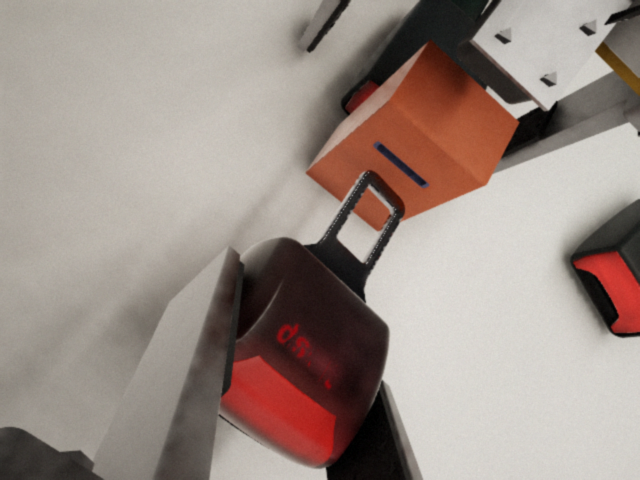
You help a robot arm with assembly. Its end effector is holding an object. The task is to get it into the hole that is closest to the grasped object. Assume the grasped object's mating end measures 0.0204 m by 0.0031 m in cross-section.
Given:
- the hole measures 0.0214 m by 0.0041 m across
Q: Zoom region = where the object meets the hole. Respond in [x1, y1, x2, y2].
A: [200, 80, 490, 370]
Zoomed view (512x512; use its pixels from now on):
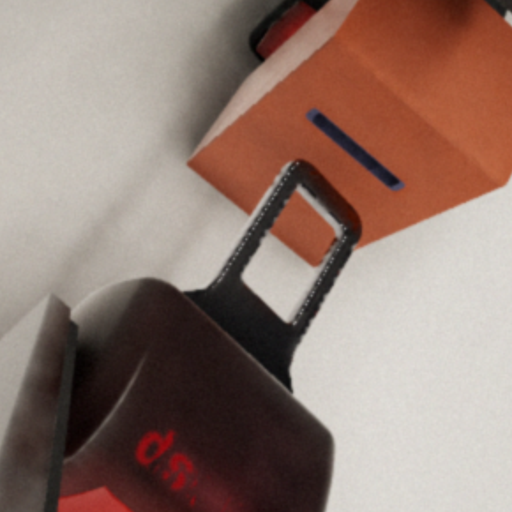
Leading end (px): (330, 188)
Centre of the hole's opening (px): (355, 150)
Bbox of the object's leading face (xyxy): [294, 153, 366, 222]
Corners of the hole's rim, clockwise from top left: (309, 119), (319, 112), (401, 181), (389, 187)
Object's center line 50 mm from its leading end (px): (198, 403)
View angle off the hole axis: 56°
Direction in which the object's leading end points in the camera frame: [0.49, -0.75, 0.45]
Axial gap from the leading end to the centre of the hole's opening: 13 mm
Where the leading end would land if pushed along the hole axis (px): (360, 140)

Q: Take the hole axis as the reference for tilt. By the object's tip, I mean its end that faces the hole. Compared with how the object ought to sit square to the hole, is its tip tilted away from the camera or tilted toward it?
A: Away from the camera

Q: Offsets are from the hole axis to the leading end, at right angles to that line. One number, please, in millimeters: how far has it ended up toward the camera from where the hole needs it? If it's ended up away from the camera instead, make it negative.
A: +4 mm

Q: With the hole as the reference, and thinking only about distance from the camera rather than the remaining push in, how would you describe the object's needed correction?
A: Further from the camera

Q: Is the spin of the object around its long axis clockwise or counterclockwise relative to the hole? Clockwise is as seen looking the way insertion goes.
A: Clockwise

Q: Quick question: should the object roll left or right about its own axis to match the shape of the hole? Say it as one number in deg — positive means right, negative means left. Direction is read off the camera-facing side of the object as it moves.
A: -9
